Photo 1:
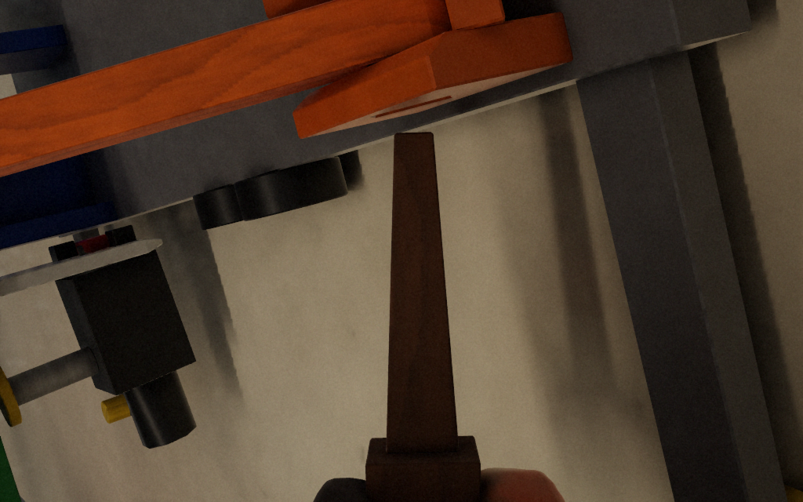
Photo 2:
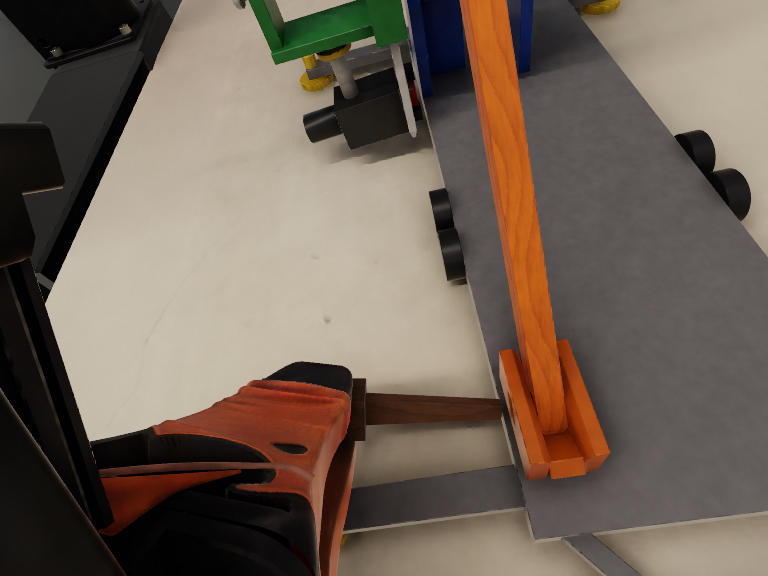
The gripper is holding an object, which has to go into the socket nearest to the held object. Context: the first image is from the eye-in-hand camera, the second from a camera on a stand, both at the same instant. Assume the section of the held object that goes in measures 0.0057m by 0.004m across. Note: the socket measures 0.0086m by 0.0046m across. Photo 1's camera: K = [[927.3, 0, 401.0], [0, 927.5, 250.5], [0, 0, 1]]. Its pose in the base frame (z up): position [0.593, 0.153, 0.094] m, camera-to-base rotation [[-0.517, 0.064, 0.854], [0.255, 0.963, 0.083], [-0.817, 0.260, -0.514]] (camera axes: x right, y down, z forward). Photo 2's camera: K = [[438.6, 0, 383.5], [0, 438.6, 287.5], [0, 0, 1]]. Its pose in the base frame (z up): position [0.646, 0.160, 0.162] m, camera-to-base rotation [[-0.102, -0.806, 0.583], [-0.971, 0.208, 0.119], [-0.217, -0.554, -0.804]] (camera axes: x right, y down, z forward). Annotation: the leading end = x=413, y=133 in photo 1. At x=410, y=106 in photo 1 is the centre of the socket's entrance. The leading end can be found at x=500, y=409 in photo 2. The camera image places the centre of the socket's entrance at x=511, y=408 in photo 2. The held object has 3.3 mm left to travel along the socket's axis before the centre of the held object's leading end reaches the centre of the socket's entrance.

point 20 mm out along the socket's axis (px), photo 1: x=453, y=260
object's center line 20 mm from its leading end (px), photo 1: x=418, y=293
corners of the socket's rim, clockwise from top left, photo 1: x=374, y=115, x=444, y=95, x=446, y=97, x=379, y=116
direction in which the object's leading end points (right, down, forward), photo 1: [-0.03, -1.00, -0.07]
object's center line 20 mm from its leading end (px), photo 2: x=433, y=409
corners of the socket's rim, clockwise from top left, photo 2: x=507, y=391, x=511, y=399, x=516, y=425, x=512, y=416
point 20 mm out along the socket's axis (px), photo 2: x=445, y=420
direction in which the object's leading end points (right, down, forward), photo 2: [1.00, 0.00, -0.02]
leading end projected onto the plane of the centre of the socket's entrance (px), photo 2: x=511, y=407
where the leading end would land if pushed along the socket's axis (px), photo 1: x=406, y=107

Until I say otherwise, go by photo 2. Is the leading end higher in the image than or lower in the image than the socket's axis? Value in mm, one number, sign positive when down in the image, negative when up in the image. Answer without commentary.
-0.3

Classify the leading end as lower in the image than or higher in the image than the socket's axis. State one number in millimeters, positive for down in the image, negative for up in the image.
-0.3

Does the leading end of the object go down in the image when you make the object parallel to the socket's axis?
no

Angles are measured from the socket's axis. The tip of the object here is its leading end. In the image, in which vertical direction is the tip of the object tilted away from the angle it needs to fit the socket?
Down

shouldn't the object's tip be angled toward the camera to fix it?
yes

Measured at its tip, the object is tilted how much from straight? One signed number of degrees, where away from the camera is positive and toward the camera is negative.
+10°

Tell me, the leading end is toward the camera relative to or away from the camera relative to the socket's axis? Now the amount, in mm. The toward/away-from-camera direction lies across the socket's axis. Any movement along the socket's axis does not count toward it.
0.5 mm toward
